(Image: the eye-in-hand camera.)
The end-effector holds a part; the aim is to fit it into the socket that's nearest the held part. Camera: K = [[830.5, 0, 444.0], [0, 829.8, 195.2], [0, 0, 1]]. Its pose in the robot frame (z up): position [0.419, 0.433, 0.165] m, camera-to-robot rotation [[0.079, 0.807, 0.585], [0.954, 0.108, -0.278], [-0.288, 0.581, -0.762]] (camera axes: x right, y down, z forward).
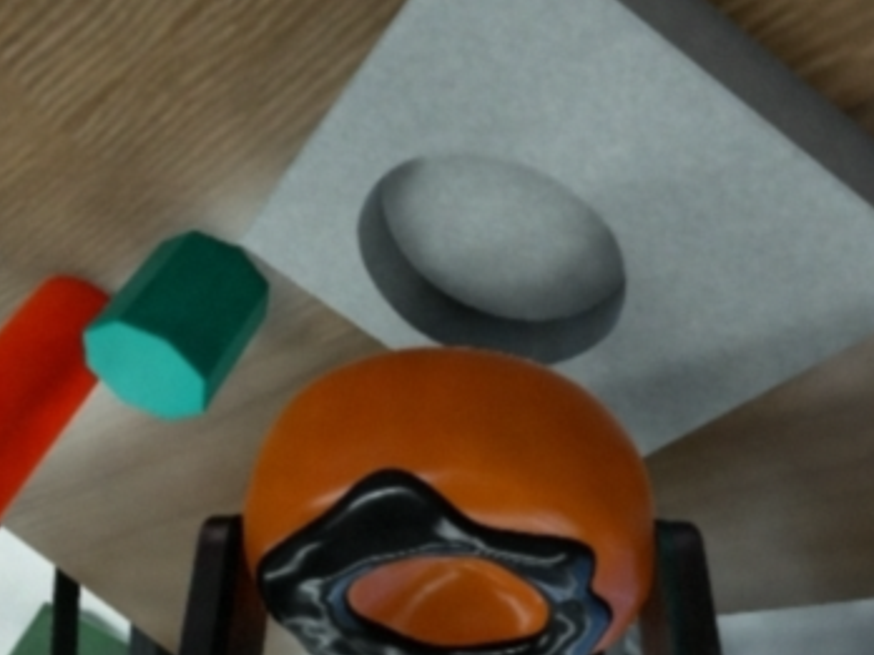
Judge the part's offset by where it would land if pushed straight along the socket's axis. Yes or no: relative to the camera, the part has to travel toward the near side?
No
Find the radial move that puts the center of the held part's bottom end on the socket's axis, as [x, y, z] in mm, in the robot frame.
[10.6, -9.6, 0.0]
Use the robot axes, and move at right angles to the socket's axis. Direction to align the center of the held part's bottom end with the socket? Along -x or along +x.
+x
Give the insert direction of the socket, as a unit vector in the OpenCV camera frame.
[0.29, -0.58, 0.76]
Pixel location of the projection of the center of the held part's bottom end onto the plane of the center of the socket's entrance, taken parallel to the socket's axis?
(527, 236)
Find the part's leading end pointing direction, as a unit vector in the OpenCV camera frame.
[0.03, -0.61, 0.79]
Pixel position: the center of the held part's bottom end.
(453, 454)
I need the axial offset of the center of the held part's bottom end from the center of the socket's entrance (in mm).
56.9
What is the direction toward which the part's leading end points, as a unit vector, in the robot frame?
[-0.03, -0.26, -0.97]
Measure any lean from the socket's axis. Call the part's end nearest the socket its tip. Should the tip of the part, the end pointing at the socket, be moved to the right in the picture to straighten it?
Yes
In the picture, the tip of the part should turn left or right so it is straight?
right
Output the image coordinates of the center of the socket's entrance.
(486, 268)
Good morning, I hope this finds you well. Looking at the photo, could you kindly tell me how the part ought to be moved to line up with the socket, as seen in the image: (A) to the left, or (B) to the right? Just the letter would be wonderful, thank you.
A
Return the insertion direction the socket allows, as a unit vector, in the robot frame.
[0.00, 0.00, -1.00]
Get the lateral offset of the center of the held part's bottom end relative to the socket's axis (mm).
14.3
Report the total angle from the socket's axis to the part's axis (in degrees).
15
